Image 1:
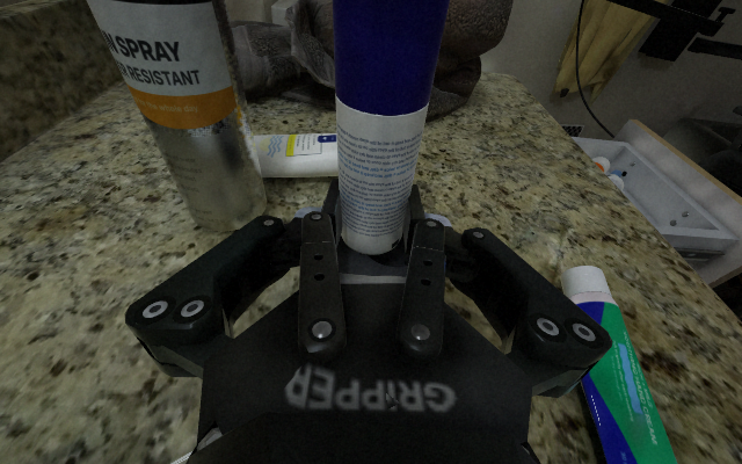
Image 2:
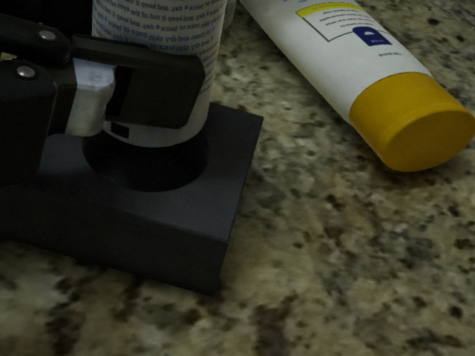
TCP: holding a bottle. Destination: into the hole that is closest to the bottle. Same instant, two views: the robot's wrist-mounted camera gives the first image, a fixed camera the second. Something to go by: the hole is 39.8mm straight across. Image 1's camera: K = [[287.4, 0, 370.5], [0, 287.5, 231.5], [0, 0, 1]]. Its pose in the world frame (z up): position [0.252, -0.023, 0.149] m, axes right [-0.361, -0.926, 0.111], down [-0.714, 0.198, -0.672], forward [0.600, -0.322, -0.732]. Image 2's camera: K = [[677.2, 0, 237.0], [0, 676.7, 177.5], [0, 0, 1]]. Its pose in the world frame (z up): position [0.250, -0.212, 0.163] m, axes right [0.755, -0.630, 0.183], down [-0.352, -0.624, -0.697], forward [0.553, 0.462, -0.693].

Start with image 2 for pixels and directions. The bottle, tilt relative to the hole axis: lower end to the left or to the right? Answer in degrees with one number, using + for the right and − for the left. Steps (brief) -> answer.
Lower end at (148, 115)
30 mm back along its center line: (156, 35)
If it were straight, that would be at (158, 38)
The difference has a component of 1.9 px to the left
At about 3.41 px/mm, that's 1.9 / 3.41 = 0.6 mm
Its rear end leans asin(0.6 / 30) = 1° that way, so its lower end points to the right
Final answer: +1
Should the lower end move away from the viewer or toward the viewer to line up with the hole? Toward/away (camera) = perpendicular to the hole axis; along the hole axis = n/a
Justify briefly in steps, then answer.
Image 2: lower end at (148, 115), hole at (146, 145)
Image 1: lower end at (371, 233), hole at (392, 240)
Let g be the gap along the axis, d the offset away from image 2's camera, and s the offset to the right in image 2
s ≈ -0.6 mm
In image 2 it looks 9.9 mm out along the axis: 0.74 g + 0.68 d = 9.9
In image 1 it looks -13.6 mm across the axis (right is positive): -1.0 d + 0.07 s = -13.6
Solving: g = 0.9 mm, d = 13.6 mm
Final answer: Toward
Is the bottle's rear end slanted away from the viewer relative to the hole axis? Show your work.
Lower end at (148, 115)
30 mm back along its center line: (156, 35)
If it were straight, that would be at (158, 38)
The difference has a component of 3.0 px away from the viewer
At about 1.9 px/mm, that's 3.0 / 1.9 = 1.6 mm
Its rear end leans asin(1.6 / 30) = 3° that way, so its lower end points toward the viewer
Final answer: Yes
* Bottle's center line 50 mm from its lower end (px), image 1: (376, 164)
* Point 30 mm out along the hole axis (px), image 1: (401, 203)
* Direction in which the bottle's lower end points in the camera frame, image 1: [-0.06, 0.67, 0.74]
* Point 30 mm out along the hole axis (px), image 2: (156, 68)
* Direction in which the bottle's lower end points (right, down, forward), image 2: [-0.16, 0.74, 0.66]
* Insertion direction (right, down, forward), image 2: [-0.18, 0.70, 0.69]
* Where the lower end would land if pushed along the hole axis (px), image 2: (148, 117)
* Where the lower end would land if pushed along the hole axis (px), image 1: (370, 234)
